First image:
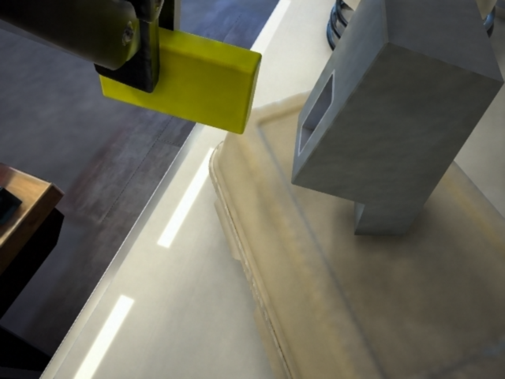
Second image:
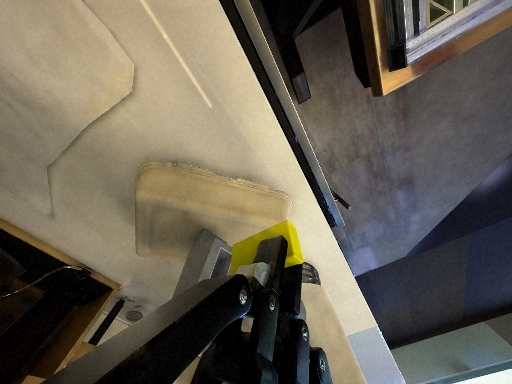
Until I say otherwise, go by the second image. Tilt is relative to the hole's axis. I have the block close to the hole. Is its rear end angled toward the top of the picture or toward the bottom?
Top
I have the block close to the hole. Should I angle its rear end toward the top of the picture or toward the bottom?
Bottom
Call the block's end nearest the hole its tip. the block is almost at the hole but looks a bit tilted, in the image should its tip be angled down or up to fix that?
its tip should be angled up.
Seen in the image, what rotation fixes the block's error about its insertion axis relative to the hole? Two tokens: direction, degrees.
clockwise 8
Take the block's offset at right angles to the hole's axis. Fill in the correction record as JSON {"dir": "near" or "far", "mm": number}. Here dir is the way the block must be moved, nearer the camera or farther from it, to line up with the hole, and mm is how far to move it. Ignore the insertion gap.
{"dir": "far", "mm": 4}
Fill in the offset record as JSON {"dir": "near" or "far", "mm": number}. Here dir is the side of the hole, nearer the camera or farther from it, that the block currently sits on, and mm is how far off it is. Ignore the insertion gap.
{"dir": "near", "mm": 4}
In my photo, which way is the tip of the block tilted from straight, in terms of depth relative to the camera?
Toward the camera
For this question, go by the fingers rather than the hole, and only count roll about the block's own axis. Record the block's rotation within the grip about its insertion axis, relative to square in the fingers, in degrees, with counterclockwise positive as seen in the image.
+17°
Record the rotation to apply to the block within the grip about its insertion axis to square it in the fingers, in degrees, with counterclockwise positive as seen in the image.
-17°
